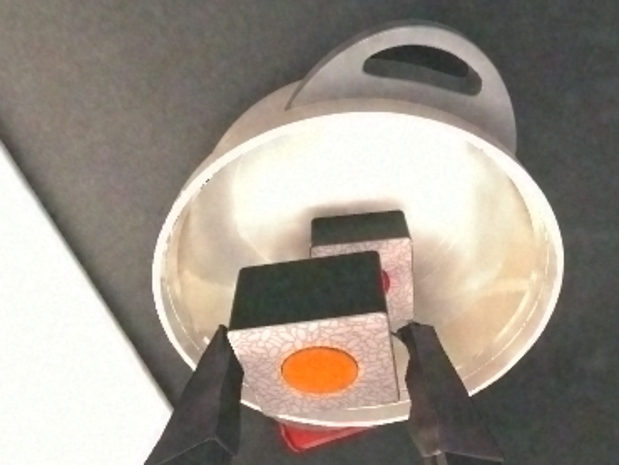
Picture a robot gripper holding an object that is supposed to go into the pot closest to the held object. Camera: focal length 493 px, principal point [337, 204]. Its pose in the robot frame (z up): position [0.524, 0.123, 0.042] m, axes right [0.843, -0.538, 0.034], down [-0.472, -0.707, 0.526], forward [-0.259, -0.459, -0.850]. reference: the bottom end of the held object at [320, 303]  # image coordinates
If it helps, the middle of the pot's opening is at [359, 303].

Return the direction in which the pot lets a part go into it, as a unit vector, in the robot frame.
[0.00, 0.00, -1.00]
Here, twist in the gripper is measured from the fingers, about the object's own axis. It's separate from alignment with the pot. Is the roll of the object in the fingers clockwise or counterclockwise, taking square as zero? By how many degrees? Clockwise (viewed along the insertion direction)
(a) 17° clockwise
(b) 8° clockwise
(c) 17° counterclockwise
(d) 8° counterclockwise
d
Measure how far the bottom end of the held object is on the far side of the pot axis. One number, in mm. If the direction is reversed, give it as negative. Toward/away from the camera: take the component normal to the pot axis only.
-3.8
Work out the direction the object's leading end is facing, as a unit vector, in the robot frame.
[0.06, 0.08, -0.99]
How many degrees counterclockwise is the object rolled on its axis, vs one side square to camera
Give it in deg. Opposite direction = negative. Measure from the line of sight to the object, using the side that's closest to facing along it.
10
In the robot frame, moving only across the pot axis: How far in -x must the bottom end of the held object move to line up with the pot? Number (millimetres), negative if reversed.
-7.7
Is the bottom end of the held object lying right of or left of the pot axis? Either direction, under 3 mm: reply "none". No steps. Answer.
Left
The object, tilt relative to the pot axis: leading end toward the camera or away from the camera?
Toward
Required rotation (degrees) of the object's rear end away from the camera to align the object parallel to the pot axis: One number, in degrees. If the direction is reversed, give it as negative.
-6
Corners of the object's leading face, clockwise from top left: [237, 265], [378, 246], [391, 335], [270, 350]
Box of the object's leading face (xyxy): [237, 246, 391, 350]
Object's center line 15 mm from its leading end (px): [320, 349]
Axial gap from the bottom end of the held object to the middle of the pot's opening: 3.3 mm
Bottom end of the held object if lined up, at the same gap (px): [360, 311]
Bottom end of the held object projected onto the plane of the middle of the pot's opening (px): [320, 295]
